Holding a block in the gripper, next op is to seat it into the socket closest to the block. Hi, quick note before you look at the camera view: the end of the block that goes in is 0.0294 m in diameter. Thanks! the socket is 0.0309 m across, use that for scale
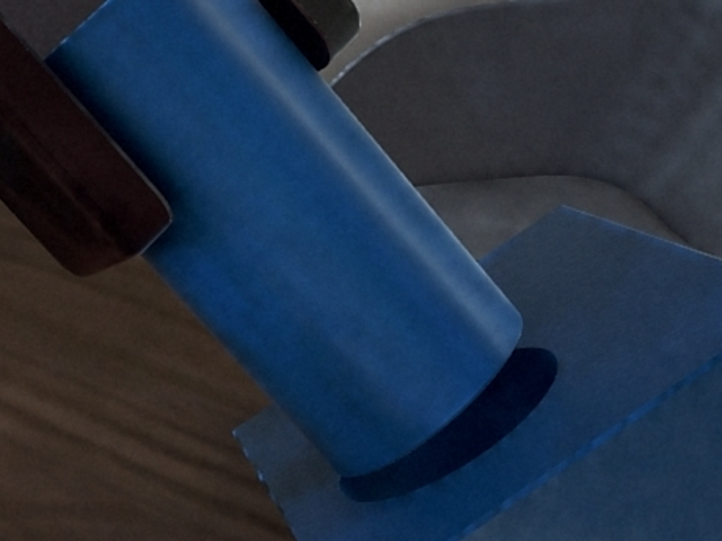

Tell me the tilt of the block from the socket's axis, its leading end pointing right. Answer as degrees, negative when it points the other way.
8

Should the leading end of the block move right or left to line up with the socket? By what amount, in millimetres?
0 mm

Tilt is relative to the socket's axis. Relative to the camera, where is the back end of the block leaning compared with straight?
Away from the camera
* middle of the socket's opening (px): x=446, y=422
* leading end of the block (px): x=427, y=394
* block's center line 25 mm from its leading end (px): x=294, y=241
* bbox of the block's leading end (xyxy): [335, 312, 524, 479]
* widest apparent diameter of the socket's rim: 253 px
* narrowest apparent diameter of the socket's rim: 85 px
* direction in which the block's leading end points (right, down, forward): [0.65, 0.72, 0.25]
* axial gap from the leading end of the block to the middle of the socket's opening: 5 mm
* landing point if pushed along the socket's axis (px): x=447, y=424
